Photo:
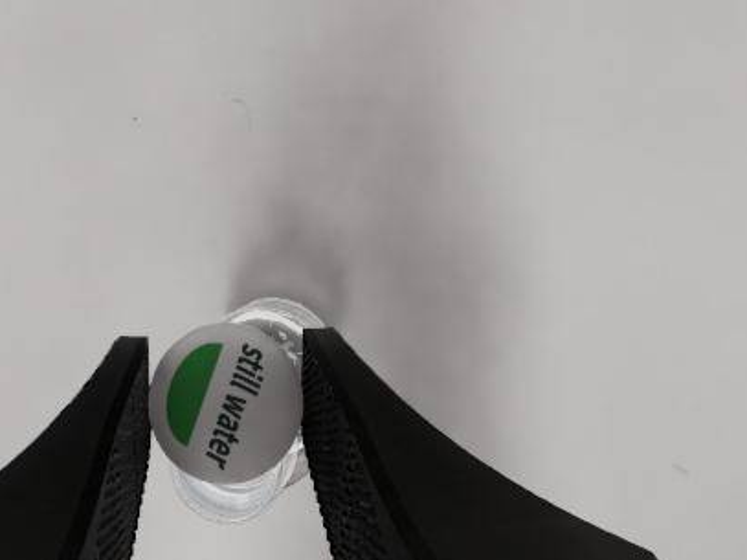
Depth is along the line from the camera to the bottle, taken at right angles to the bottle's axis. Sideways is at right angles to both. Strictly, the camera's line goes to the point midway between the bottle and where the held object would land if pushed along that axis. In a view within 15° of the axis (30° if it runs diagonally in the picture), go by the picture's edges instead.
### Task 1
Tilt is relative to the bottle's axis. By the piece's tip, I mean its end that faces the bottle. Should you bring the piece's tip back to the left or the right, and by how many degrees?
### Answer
The right, 4.5°
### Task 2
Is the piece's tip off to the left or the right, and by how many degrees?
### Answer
The left, 4.5°
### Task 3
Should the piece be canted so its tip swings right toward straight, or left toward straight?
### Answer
Right
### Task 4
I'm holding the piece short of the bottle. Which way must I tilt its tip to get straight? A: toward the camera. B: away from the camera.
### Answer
A
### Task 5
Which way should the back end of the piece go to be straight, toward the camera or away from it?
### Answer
Away from the camera, by 8.9°.
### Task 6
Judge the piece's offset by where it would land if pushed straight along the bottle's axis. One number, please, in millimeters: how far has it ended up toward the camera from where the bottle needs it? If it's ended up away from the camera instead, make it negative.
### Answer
+15 mm
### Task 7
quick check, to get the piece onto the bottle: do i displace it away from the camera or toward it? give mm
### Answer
away from the camera, 15 mm
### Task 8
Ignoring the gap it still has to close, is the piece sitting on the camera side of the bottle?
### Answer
Yes
